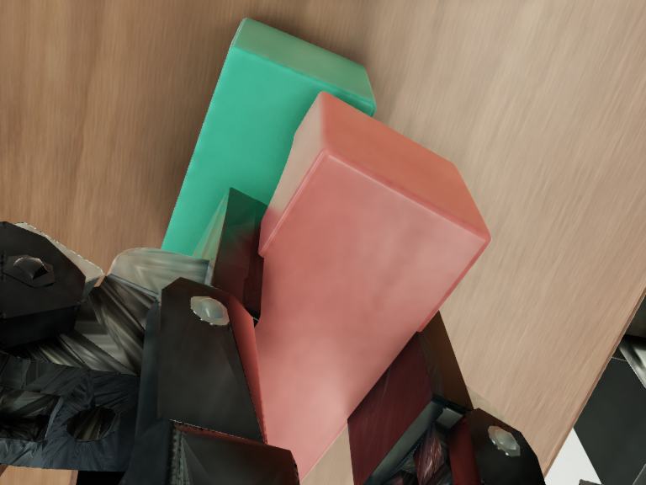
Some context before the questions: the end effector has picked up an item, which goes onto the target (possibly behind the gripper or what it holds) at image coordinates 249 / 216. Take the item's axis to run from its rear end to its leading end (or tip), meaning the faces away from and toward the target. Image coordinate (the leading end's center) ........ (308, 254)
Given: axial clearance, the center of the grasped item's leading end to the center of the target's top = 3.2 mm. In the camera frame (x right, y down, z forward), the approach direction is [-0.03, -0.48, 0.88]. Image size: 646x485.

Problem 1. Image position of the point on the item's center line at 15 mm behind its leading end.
(309, 296)
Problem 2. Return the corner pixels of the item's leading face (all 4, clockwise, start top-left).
(321, 86), (458, 164), (299, 384), (177, 332)
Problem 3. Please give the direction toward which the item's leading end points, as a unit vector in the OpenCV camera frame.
[-0.02, -0.48, 0.87]
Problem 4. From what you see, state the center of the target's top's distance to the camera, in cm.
13.1 cm
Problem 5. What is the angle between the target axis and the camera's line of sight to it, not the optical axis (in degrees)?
27
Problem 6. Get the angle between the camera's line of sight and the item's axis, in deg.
30
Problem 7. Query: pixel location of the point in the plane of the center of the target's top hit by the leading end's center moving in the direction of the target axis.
(308, 246)
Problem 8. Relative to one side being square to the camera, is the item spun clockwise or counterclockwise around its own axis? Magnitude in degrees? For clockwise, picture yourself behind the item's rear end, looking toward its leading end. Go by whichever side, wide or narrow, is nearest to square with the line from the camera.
30° clockwise
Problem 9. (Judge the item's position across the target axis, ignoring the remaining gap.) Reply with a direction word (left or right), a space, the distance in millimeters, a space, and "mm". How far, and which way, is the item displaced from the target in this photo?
right 11.9 mm
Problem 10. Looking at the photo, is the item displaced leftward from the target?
No
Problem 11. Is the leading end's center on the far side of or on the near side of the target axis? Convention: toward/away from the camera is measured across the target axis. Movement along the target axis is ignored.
far side
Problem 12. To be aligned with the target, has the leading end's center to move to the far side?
no
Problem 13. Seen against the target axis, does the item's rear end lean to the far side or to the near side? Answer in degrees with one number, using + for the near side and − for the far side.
0
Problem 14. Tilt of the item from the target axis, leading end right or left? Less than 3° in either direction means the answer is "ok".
ok
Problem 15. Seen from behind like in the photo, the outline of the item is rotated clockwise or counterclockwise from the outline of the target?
clockwise
